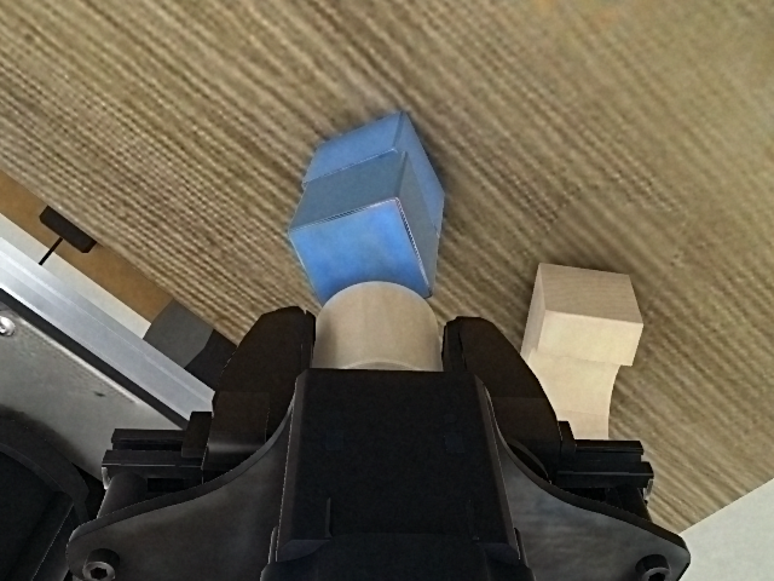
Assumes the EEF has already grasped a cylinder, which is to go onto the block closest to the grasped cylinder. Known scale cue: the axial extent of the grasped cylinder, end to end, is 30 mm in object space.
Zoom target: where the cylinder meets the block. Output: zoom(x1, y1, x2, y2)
zoom(290, 180, 600, 490)
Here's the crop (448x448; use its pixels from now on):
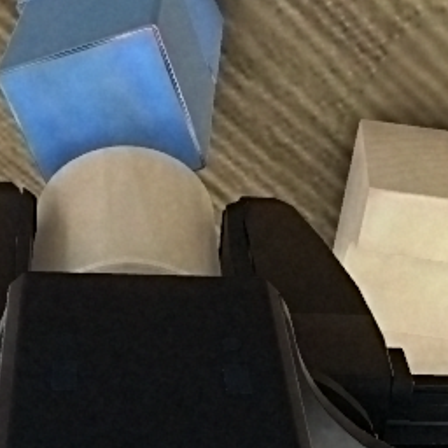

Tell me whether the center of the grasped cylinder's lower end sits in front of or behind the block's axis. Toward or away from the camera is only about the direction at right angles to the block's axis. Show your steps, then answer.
Leading end at [124, 219], block at [102, 121]
Gap along the axis ≈ 16.7 mm
Pushed straight on, it lands at [135, 166]
Its miss has a component of 36.4 px away from the viewer
Scale that way ≈ 4.88 px/mm
Offset = 36.4 / 4.88 = 7.5 mm
Final answer: behind

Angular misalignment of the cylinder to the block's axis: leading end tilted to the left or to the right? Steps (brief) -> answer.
Leading end at [124, 219]
10 mm back along its center line: [125, 256]
If it were straight, that would be at [117, 255]
The difference has a component of 8.0 px to the right
At about 6.32 px/mm, that's 8.0 / 6.32 = 1.3 mm
Its tail end leans asin(1.3 / 10) = 7° that way, so its leading end points to the left
Final answer: left
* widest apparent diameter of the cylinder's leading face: 178 px
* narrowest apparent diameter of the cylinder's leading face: 144 px
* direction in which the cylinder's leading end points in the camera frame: [-0.02, -0.55, 0.84]
